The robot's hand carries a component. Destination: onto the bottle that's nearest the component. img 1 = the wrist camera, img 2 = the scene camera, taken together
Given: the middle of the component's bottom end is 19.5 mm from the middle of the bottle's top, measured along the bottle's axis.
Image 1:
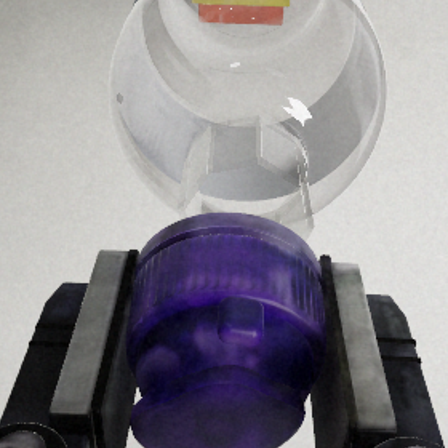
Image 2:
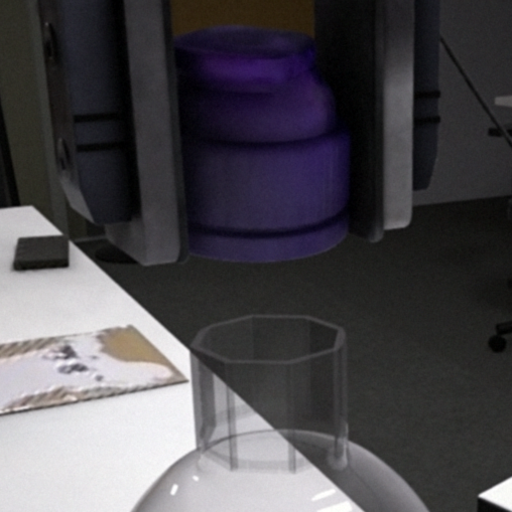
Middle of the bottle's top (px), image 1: [246, 219]
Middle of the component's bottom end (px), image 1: [227, 283]
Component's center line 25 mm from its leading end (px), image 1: [222, 410]
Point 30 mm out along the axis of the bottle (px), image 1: [246, 324]
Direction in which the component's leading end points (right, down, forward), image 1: [0.03, -0.70, 0.72]
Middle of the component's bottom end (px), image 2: [247, 224]
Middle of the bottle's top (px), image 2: [269, 337]
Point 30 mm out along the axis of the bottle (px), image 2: [262, 155]
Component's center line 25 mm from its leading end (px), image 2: [248, 63]
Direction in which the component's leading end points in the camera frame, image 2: [-0.05, 0.87, 0.49]
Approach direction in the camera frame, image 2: [0.01, 0.93, 0.37]
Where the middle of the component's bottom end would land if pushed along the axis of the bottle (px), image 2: [252, 340]
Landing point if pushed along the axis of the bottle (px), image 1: [230, 220]

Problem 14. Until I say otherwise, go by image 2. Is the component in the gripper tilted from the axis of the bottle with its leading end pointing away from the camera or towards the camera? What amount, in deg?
Away, 8°

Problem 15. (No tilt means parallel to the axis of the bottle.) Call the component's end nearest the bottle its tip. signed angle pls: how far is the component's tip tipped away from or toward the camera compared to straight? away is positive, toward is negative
+8°

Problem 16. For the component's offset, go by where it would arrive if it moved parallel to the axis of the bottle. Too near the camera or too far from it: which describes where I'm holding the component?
Too near the camera.

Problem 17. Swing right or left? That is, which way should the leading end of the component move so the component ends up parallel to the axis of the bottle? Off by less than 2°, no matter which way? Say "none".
Right

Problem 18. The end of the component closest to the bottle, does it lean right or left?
It leans left.

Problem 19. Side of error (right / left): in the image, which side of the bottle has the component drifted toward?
Left

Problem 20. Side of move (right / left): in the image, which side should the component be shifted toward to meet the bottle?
Right
